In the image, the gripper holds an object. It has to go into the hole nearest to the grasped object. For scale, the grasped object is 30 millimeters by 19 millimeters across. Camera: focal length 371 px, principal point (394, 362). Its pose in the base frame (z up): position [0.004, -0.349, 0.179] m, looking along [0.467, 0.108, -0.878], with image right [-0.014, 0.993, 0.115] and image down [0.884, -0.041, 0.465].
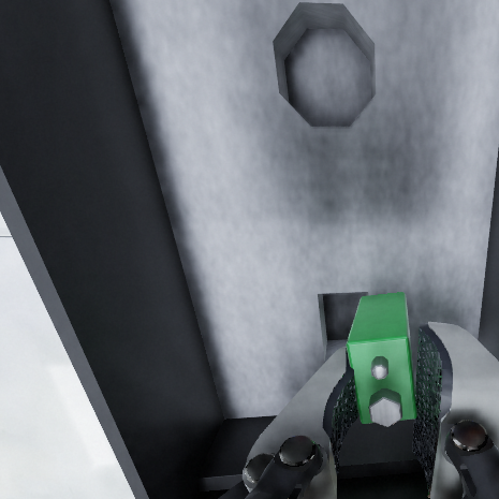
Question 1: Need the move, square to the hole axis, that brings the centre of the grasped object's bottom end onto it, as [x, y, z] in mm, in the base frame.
[1.3, -17.8, 0.0]
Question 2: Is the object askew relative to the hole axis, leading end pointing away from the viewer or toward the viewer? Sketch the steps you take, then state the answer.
Leading end at (387, 327)
50 mm back along its center line: (383, 383)
If it were straight, that would be at (402, 387)
The difference has a component of 5.9 px toward the viewer
At about 2.73 px/mm, that's 5.9 / 2.73 = 2.2 mm
Its rear end leans asin(2.2 / 50) = 3° that way, so its leading end points away from the viewer
=> away
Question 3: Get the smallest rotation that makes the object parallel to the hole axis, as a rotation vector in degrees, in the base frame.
[-7, 2, 0]
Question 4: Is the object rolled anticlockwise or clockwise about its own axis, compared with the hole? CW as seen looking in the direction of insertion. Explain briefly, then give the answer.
Across its leading end, its midline runs from (365, 329) to (408, 324)
Matched to the hole, that would run from (365, 327) to (409, 326)
So it's rolled about 6° anticlockwise
=> anticlockwise
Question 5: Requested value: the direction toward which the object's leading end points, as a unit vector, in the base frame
[0.03, 0.12, -0.99]
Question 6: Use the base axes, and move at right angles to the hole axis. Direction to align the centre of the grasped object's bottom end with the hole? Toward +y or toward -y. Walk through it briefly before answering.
Move to the right ≈ -17.8 mm, along [-0.09, 1.00, 0.00]
Move away from the viewer ≈ -0.4 mm, along [1.00, 0.09, 0.00]
y: -17.8 × 1.0 + -0.4 × 0.09 = -17.8 mm
=> -y
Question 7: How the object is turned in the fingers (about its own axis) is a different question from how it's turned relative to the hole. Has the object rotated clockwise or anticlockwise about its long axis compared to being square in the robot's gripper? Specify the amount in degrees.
7° anticlockwise
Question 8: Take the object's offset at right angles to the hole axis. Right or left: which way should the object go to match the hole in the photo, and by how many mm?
Left, 17.8 mm
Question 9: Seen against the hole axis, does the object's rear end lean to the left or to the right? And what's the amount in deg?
7° left
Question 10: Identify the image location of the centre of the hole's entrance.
(345, 328)
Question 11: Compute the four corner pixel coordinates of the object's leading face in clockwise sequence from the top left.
(359, 295), (405, 290), (412, 356), (370, 360)
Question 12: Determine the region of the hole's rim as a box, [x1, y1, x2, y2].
[316, 291, 371, 362]
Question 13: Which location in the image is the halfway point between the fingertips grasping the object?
(386, 353)
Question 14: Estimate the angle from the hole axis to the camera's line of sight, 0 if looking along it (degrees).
23
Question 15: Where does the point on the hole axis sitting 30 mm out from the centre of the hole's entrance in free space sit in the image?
(345, 360)
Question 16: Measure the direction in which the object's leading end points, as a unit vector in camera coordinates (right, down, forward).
[0.00, -0.44, 0.90]
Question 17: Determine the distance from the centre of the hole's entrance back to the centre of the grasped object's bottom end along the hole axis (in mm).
2.8
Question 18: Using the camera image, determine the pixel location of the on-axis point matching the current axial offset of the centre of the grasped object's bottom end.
(345, 331)
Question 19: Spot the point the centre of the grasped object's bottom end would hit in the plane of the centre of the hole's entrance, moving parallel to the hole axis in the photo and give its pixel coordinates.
(386, 324)
